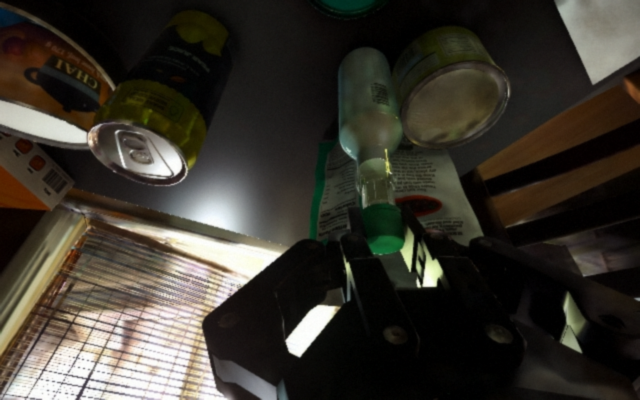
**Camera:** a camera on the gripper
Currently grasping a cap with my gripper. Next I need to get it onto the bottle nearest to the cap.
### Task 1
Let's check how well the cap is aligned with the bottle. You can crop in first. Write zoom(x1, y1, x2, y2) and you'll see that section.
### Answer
zoom(320, 150, 430, 260)
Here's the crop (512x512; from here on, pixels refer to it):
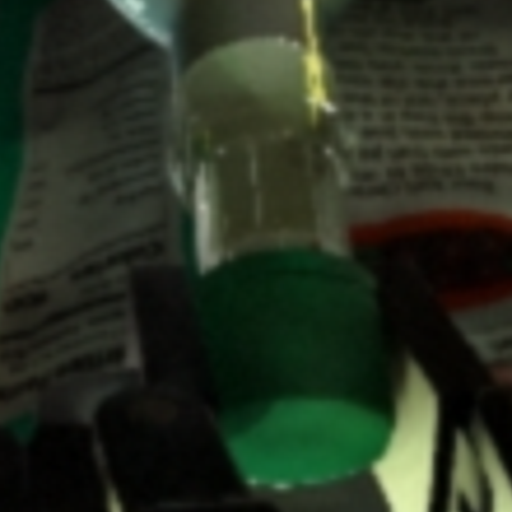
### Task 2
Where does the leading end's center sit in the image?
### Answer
[278, 302]
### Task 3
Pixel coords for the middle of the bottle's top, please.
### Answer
[275, 273]
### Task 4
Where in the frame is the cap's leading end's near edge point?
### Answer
[272, 247]
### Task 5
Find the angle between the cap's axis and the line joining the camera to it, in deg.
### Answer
58°
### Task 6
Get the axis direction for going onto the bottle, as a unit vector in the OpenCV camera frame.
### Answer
[0.03, -0.81, 0.59]
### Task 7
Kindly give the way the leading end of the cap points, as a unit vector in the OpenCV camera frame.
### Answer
[0.02, -0.81, 0.59]
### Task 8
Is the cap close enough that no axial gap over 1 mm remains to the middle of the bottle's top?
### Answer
No
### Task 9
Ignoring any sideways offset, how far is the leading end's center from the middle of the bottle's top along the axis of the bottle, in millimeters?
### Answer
9.1 mm
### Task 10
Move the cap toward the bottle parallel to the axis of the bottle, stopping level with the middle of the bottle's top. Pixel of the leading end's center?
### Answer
[271, 243]
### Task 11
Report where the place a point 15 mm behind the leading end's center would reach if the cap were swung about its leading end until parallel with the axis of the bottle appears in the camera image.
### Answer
[290, 408]
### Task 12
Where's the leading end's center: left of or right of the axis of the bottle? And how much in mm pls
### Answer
Left, 0.1 mm
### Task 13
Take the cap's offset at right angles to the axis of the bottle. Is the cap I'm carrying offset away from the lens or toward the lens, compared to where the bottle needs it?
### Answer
It's offset toward the lens.
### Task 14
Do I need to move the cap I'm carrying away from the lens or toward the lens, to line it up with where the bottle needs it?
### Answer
I need to move it away from the lens.
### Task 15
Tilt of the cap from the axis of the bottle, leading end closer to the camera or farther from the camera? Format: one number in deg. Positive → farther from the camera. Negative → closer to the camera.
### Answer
0
